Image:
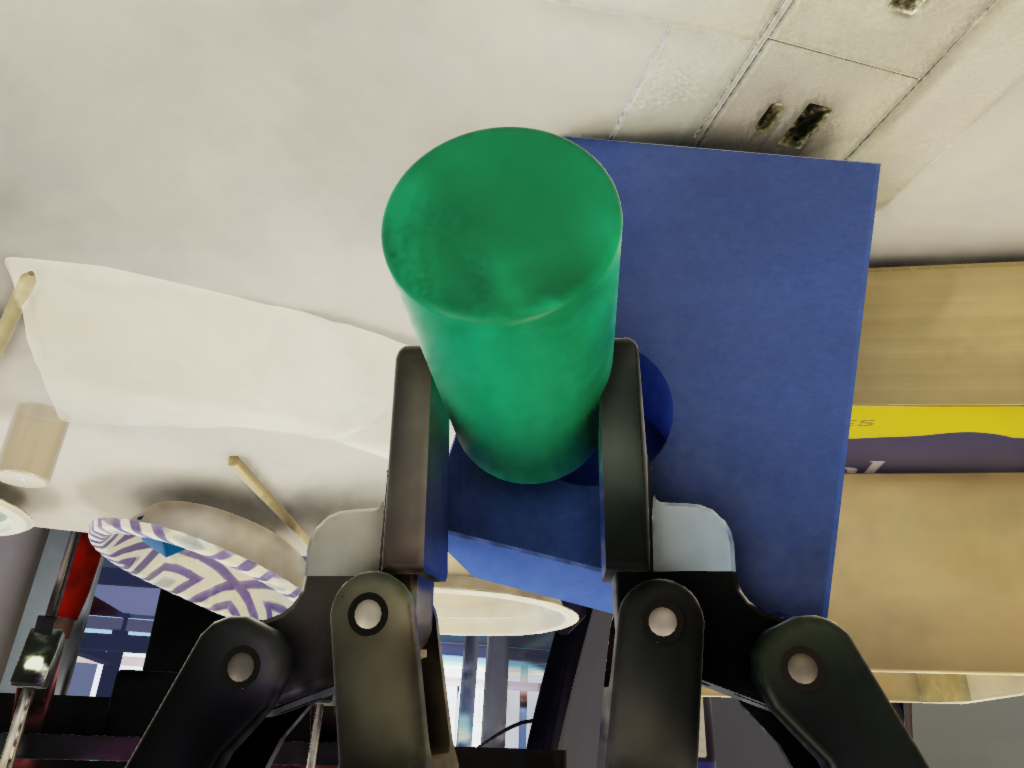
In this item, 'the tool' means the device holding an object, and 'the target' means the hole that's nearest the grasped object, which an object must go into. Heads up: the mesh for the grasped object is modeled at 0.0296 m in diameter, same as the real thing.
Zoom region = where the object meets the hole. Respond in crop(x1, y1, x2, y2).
crop(340, 170, 890, 720)
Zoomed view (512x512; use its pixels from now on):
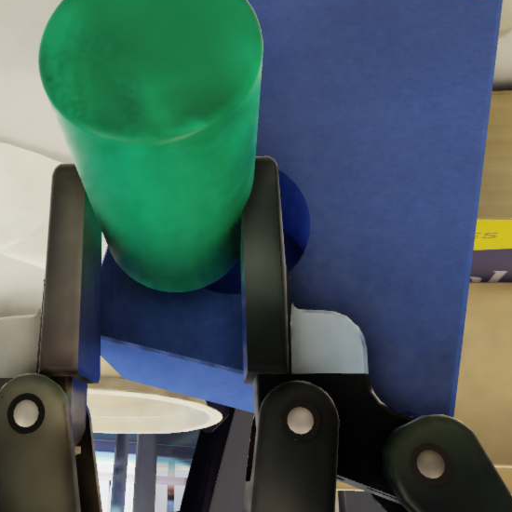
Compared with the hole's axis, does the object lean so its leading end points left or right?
Left
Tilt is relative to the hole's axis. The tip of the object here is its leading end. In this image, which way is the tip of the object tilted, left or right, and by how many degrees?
Left, 5 degrees
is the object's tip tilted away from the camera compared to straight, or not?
yes
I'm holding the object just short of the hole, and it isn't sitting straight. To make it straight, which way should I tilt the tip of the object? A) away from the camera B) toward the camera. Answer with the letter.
B
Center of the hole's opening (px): (234, 223)
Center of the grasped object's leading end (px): (177, 224)
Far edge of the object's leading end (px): (160, 163)
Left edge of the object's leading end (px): (107, 242)
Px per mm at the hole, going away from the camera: 4.3
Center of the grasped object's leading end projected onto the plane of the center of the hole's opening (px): (182, 236)
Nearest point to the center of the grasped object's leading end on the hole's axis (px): (232, 211)
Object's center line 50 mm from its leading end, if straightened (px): (122, 81)
